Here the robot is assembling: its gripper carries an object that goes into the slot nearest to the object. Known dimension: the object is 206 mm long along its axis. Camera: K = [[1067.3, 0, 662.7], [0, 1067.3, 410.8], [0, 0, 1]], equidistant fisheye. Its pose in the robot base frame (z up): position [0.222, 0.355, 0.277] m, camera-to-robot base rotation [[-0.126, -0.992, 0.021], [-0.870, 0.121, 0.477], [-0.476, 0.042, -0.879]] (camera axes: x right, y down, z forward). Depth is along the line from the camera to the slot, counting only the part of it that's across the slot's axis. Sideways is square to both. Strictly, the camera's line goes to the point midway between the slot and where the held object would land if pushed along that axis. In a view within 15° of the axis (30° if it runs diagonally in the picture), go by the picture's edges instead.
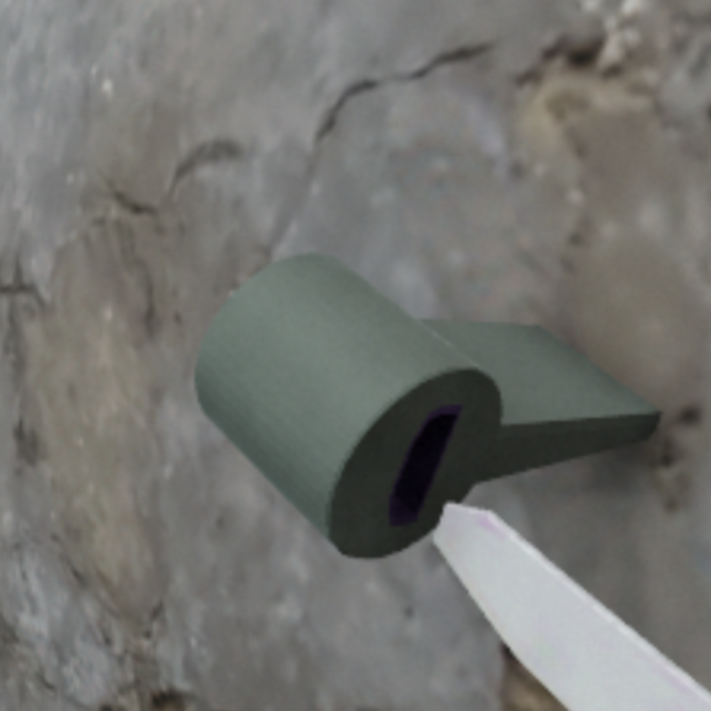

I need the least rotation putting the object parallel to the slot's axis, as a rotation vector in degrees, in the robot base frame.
[5, -4, -1]

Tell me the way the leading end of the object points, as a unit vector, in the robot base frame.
[0.62, 0.78, -0.11]

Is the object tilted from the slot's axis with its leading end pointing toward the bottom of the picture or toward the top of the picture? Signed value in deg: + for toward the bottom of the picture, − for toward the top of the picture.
-3

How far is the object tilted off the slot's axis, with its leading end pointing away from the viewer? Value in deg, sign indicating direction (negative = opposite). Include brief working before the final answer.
Leading end at (441, 520)
30 mm back along its center line: (573, 647)
If it were straight, that would be at (586, 644)
The difference has a component of 6.7 px toward the viewer
At about 2.28 px/mm, that's 6.7 / 2.28 = 2.9 mm
Its tail end leans asin(2.9 / 30) = 6° that way, so its leading end points away from the viewer
Answer: 6
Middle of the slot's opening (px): (420, 467)
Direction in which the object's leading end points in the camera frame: [-0.70, -0.53, 0.48]
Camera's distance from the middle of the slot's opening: 16.6 cm

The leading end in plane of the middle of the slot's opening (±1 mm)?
No
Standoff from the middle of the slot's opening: 8.7 mm
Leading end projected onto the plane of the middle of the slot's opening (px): (404, 487)
